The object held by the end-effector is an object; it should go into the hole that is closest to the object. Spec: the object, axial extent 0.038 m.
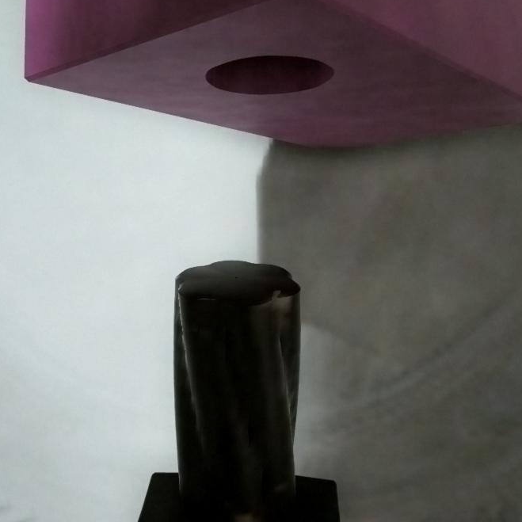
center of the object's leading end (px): [236, 277]
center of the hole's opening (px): [268, 77]
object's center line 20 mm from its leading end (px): [237, 432]
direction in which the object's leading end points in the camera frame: [-0.01, -0.97, -0.22]
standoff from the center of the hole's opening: 25.8 mm
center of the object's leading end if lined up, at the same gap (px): [270, 277]
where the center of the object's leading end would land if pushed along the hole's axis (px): [235, 62]
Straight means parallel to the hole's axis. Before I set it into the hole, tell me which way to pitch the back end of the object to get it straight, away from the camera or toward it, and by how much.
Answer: Toward the camera by 17.8°
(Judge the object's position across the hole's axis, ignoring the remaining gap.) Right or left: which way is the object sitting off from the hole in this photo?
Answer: left
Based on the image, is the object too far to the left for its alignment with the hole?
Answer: Yes
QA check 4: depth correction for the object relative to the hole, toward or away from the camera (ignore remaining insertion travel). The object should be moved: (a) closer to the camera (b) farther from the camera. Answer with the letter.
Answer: b
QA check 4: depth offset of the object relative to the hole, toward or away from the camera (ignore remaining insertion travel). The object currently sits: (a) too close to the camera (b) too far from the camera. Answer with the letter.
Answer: a
